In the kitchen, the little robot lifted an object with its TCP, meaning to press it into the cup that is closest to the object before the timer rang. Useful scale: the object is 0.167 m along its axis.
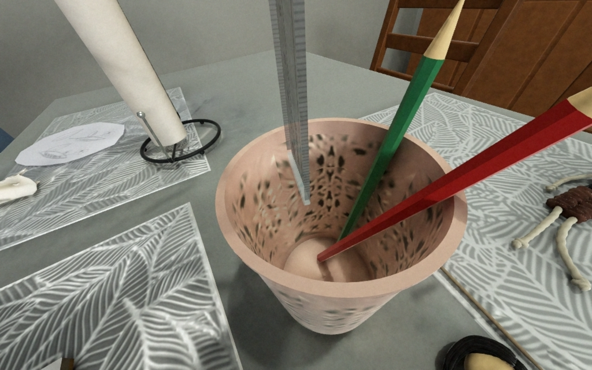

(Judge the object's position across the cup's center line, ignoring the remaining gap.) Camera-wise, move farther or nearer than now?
Farther
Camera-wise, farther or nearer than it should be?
Nearer
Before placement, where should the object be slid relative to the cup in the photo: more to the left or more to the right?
It should be slid more to the right.
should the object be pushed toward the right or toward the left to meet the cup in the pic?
toward the right
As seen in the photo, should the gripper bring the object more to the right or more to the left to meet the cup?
It should bring it more to the right.
